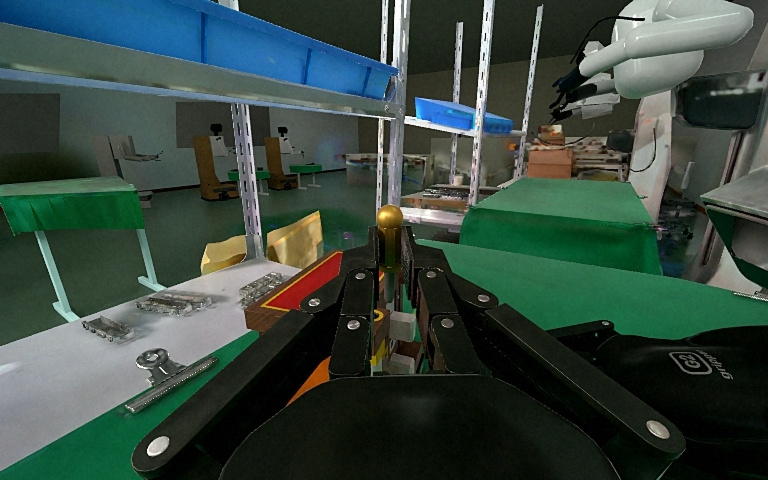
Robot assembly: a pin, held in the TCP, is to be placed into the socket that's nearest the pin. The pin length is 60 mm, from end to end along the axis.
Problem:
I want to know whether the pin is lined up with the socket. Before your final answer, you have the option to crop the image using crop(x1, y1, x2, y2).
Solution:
crop(330, 250, 440, 360)
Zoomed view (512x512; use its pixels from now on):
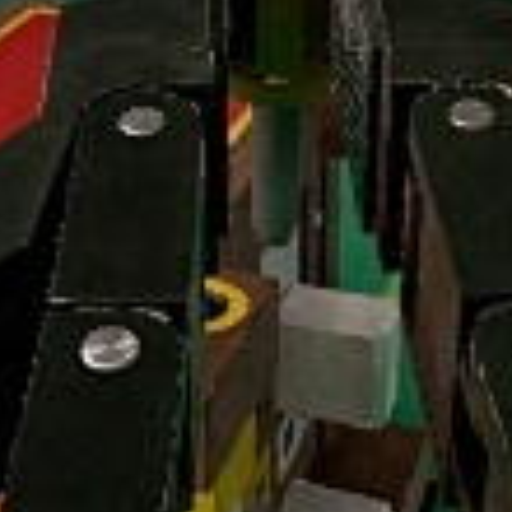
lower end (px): (274, 239)
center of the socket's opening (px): (198, 304)
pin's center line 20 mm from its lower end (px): (275, 105)
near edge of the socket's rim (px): (198, 320)
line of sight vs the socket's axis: 58.8 degrees
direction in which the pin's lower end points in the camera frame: [0.00, 0.89, 0.45]
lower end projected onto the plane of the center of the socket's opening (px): (274, 319)
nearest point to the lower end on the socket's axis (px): (197, 225)
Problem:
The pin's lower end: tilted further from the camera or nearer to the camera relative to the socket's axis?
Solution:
further
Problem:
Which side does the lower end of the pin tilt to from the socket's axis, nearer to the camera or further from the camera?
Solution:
further
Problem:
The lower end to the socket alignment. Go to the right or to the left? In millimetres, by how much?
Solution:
9.8 mm left
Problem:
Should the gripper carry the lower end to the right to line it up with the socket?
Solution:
no
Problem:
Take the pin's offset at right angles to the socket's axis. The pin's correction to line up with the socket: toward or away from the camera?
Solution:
Away
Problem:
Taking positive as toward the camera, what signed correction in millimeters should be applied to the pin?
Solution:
-3.7 mm
